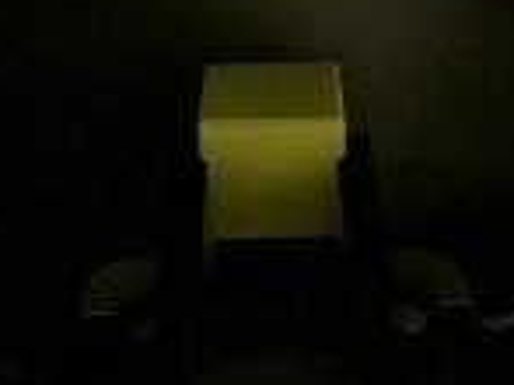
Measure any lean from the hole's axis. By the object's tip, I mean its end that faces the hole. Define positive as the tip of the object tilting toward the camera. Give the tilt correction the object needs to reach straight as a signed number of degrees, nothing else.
-5.7
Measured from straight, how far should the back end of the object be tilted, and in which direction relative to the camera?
5.7°, toward the camera
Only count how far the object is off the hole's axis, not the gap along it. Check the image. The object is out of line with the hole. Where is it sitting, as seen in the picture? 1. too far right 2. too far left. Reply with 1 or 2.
1
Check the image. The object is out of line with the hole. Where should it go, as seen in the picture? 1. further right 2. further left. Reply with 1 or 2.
2
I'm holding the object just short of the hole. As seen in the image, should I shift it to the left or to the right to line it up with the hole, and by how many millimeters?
To the left, 2.6 mm
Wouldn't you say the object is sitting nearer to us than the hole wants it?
No
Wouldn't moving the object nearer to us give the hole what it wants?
Yes
